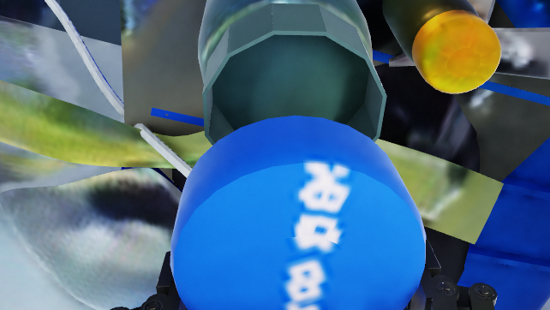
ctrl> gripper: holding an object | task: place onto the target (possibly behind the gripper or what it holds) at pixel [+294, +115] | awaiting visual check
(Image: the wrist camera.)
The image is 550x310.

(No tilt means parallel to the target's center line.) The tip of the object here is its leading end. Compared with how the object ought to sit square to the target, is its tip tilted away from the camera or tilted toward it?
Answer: Away from the camera
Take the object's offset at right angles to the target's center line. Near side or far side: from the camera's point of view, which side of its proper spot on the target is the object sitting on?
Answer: Far side
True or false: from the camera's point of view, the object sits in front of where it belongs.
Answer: False
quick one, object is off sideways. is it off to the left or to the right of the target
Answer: to the left
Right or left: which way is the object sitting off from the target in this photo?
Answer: left
